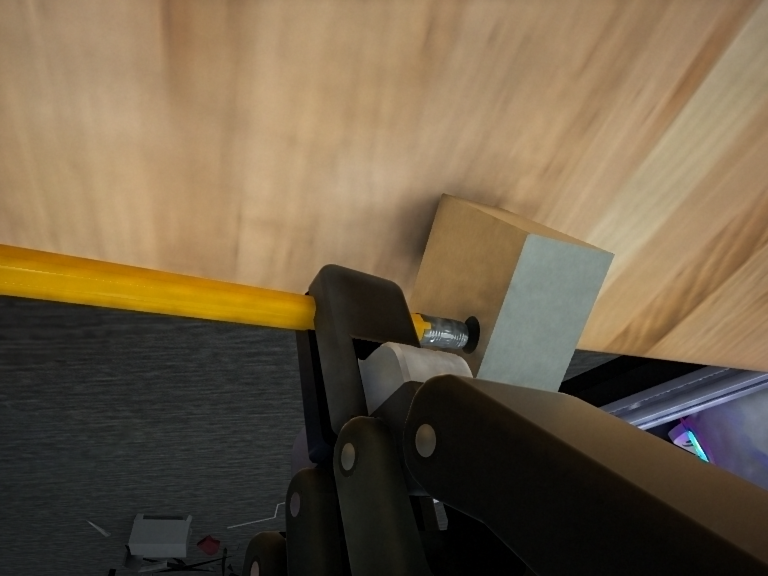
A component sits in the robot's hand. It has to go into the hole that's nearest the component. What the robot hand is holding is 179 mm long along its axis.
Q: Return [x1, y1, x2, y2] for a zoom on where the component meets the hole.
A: [350, 270, 490, 410]
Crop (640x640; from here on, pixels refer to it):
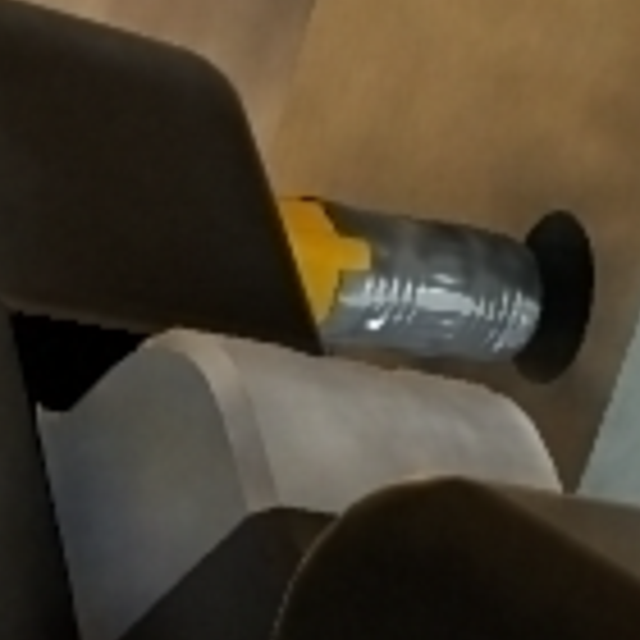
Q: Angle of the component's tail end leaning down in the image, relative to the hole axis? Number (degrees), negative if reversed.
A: 1
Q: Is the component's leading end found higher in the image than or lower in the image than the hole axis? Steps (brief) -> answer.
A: Leading end at (498, 298), hole at (548, 296)
Gap along the axis ≈ 3.5 mm
Pushed straight in, it lands at (551, 307)
Its miss has a component of 10.1 px down in the image
Scale that way ≈ 16.85 px/mm
Offset = 10.1 / 16.85 = 0.6 mm
Answer: lower
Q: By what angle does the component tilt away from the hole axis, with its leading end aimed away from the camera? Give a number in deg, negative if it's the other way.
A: 19
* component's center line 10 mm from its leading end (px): (372, 280)
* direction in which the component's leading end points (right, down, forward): [0.80, 0.16, 0.58]
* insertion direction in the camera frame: [0.94, 0.18, 0.29]
